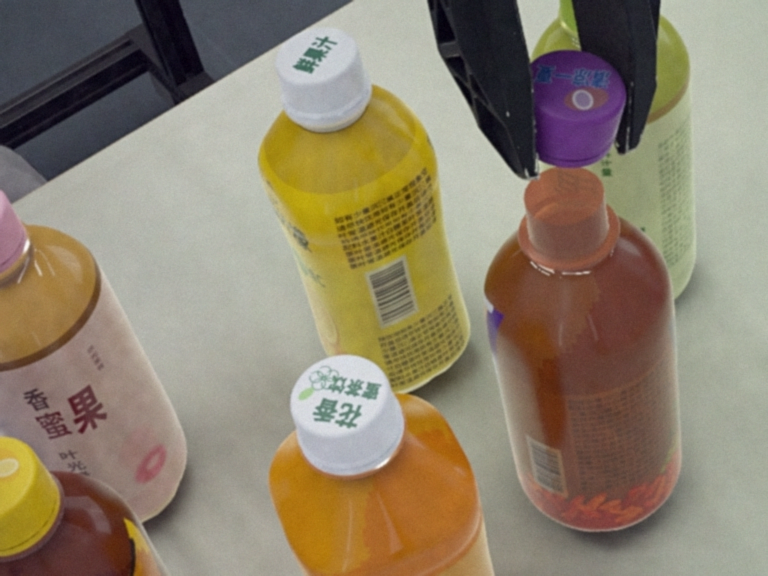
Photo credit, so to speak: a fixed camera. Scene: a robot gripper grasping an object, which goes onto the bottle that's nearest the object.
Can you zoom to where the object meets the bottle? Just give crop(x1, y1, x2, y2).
crop(480, 60, 720, 300)
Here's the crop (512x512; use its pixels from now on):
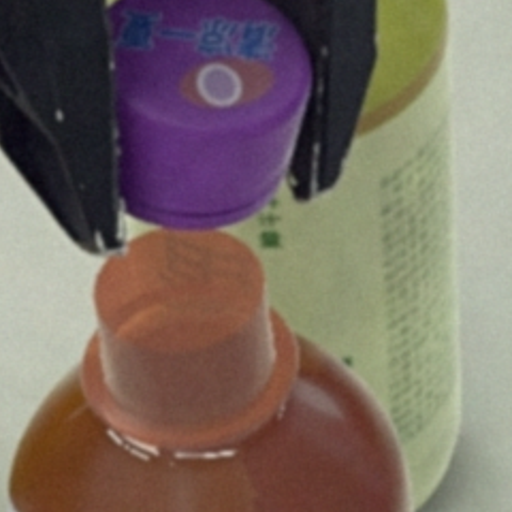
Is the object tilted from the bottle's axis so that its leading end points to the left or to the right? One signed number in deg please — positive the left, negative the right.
15
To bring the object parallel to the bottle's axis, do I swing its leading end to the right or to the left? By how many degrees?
right, 15°
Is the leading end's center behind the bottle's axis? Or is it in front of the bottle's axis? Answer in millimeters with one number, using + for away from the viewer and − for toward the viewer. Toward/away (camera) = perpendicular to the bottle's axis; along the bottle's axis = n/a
-3
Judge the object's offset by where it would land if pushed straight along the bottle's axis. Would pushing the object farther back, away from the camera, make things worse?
No
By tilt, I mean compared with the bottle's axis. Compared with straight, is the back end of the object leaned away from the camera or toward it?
Toward the camera
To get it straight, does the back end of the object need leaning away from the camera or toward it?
Away from the camera
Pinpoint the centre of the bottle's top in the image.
[178, 287]
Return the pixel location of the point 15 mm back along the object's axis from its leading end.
[197, 69]
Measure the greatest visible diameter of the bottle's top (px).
173 px
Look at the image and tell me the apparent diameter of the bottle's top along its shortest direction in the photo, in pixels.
125 px
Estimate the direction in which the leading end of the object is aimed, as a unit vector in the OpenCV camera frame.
[-0.09, 0.59, 0.80]
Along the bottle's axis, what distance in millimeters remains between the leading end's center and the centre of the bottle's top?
30 mm
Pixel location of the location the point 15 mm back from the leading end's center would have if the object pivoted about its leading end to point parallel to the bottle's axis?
[165, 66]
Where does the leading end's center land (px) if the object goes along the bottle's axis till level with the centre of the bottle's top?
[193, 300]
